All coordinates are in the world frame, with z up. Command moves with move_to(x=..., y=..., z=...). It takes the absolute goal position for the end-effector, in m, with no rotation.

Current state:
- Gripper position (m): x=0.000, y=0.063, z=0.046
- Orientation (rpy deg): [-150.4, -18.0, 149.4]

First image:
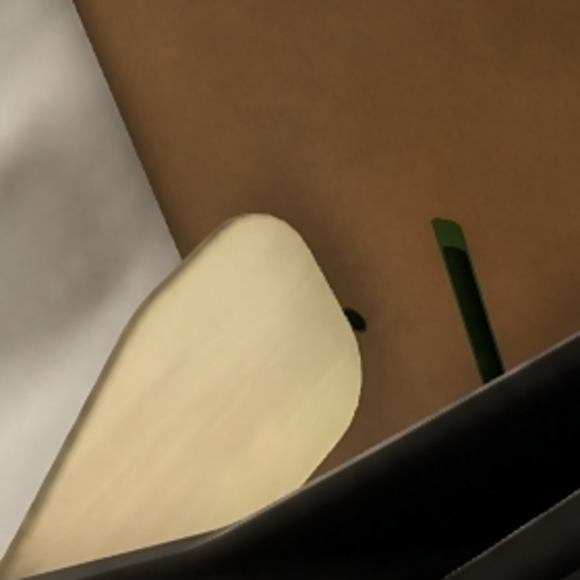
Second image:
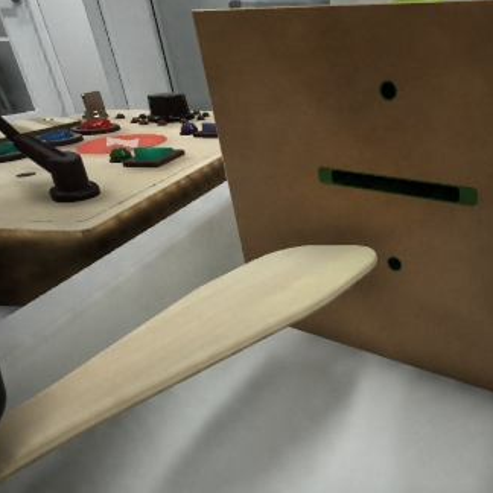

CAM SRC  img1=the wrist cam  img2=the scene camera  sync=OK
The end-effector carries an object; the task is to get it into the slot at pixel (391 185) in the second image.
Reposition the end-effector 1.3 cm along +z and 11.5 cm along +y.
move_to(x=0.000, y=0.178, z=0.059)
